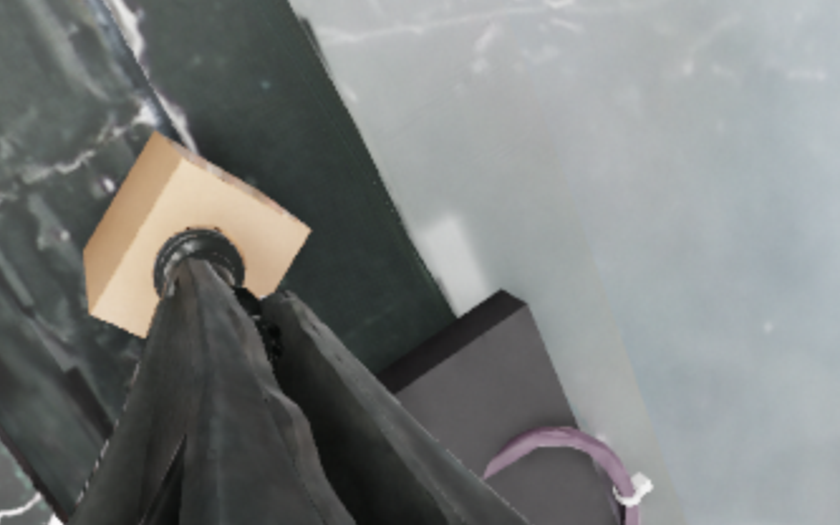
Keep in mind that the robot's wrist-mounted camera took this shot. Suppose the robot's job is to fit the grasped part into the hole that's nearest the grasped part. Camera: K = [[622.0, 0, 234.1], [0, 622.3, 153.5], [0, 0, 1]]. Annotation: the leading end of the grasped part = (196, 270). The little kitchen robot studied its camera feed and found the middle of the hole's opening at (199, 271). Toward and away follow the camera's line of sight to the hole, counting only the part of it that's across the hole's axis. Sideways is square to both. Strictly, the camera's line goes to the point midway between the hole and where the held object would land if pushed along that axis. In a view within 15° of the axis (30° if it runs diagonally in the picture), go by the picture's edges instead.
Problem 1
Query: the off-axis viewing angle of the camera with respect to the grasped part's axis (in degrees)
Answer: 24.2°
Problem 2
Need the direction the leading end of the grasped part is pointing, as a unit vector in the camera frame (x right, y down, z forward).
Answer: [-0.27, -0.17, 0.95]
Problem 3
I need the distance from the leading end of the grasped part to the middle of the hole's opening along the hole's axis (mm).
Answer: 17.7 mm
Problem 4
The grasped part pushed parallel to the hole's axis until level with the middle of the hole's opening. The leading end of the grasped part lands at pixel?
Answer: (181, 244)
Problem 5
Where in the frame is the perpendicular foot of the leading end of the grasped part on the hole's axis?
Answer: (216, 299)
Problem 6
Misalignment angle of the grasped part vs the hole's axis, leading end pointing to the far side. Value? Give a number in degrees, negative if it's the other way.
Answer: -0.8
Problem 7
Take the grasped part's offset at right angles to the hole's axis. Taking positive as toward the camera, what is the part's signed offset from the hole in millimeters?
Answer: +8.3 mm
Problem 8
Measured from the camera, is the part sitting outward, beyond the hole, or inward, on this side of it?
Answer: Inward
